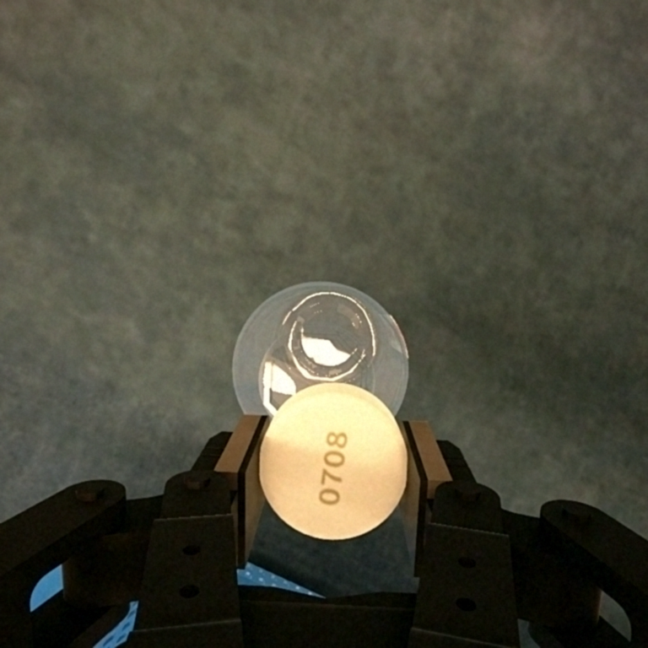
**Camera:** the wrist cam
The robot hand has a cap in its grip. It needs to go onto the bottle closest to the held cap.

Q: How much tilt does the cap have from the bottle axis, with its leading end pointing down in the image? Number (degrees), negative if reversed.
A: -1.3
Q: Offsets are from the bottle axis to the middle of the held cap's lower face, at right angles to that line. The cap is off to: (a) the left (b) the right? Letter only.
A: b
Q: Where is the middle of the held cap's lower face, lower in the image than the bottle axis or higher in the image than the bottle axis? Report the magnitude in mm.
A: Lower, 15.5 mm
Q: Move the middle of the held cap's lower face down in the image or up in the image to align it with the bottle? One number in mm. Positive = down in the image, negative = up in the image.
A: -15.5
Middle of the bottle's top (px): [315, 385]
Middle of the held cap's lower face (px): [333, 448]
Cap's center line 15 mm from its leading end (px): [333, 466]
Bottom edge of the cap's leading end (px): [333, 514]
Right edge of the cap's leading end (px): [401, 448]
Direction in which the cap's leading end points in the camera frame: [0.03, -0.07, 1.00]
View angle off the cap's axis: 16.4°
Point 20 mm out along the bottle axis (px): [311, 399]
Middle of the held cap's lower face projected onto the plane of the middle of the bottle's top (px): [334, 441]
